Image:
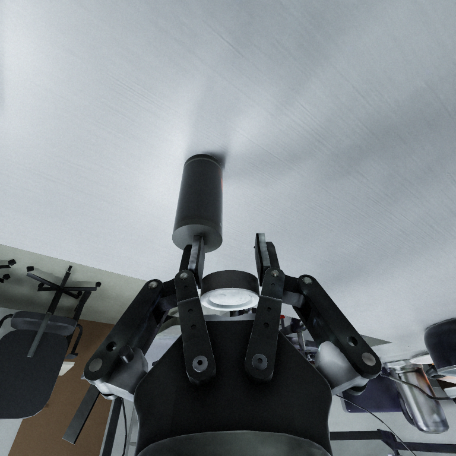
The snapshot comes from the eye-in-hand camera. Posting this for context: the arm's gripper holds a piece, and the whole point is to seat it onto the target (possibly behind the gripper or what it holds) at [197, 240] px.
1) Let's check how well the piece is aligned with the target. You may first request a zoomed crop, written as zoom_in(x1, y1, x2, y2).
zoom_in(140, 170, 330, 360)
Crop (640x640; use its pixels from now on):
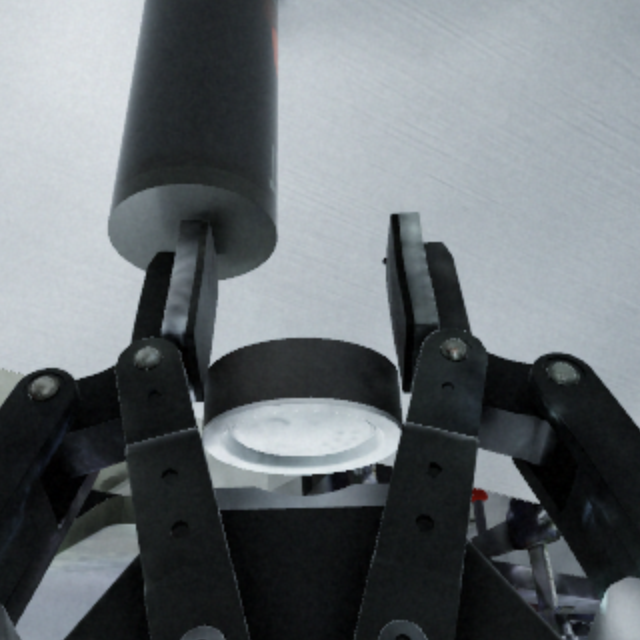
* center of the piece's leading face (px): (302,381)
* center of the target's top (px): (193,237)
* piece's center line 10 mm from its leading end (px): (302,428)
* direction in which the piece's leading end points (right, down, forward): [-0.01, -0.80, 0.60]
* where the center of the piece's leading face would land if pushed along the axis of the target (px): (299,236)
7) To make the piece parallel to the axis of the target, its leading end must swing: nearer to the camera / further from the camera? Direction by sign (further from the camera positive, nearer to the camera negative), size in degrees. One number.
1
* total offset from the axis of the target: 25.3 mm
